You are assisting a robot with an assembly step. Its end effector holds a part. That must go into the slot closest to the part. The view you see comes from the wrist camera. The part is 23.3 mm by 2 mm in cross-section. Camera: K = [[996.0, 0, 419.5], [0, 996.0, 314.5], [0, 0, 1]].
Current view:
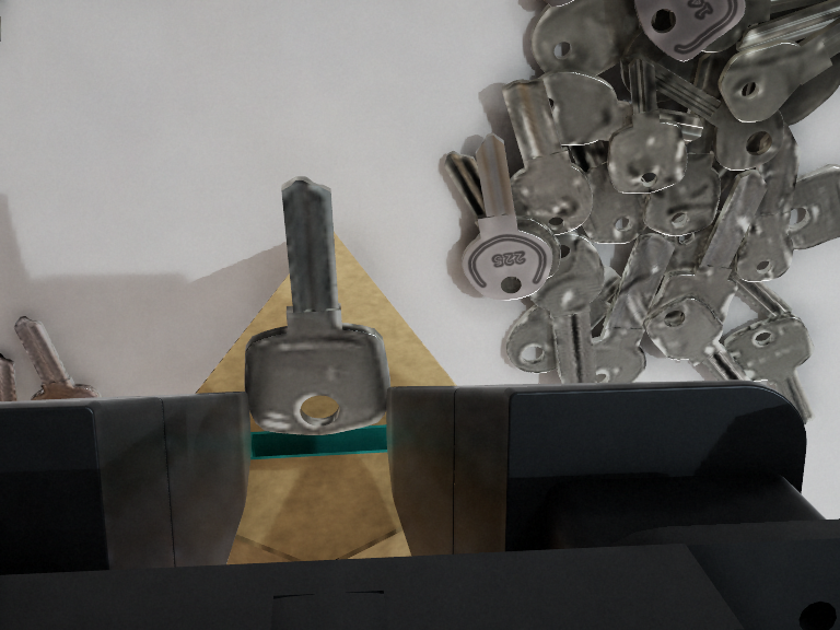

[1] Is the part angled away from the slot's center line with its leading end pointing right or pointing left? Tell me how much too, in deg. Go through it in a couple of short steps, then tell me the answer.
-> Leading end at (321,432)
30 mm back along its center line: (309,280)
If it were straight, that would be at (306,282)
The difference has a component of 2.5 px right
At about 6.72 px/mm, that's 2.5 / 6.72 = 0.4 mm
Its rear end leans asin(0.4 / 30) = 1° that way, so its leading end points left
So: Left, 1°
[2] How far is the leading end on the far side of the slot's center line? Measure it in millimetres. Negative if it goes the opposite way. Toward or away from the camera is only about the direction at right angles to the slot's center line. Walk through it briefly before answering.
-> Leading end at (321,432), slot at (323,441)
Gap along the axis ≈ 14.9 mm
Pushed straight in, it lands at (327,496)
Its miss has a component of 54.5 px closer to the camera
Scale that way ≈ 3.84 px/mm
Offset = 54.5 / 3.84 = 14.2 mm
So: -14.2
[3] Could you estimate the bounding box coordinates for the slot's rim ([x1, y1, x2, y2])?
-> [247, 426, 397, 457]
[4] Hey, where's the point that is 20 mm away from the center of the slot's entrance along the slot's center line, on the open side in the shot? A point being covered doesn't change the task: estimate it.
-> (314,356)
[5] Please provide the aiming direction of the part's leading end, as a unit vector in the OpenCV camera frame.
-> [0.01, 0.83, 0.56]
